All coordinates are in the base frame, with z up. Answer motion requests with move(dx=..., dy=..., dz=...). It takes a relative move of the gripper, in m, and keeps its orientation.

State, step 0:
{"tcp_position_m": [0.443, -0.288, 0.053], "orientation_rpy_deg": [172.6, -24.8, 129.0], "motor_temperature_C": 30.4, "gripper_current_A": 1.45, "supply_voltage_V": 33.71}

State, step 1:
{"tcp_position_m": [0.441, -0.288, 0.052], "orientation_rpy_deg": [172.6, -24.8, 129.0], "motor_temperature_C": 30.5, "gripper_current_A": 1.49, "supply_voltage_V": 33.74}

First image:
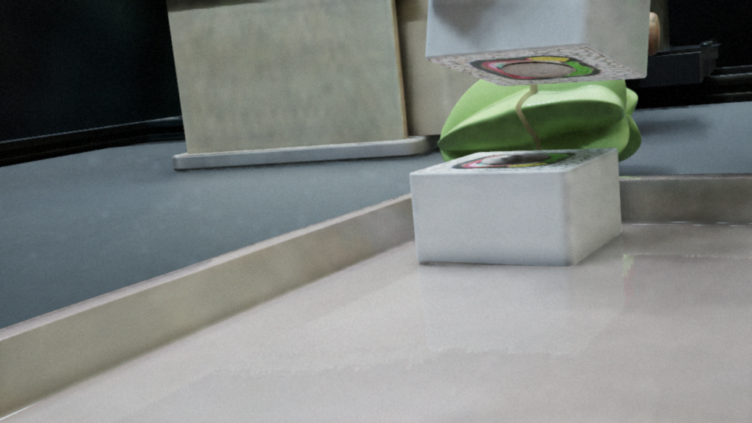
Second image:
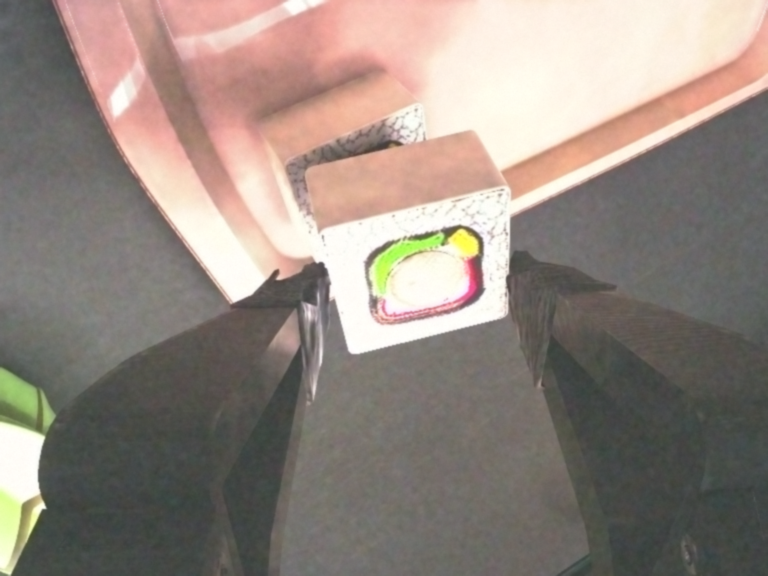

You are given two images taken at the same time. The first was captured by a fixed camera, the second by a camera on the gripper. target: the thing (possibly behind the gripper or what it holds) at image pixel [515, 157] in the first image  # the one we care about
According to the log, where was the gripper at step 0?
[0.443, -0.288, 0.053]
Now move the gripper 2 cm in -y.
move(dx=0.000, dy=-0.020, dz=0.000)
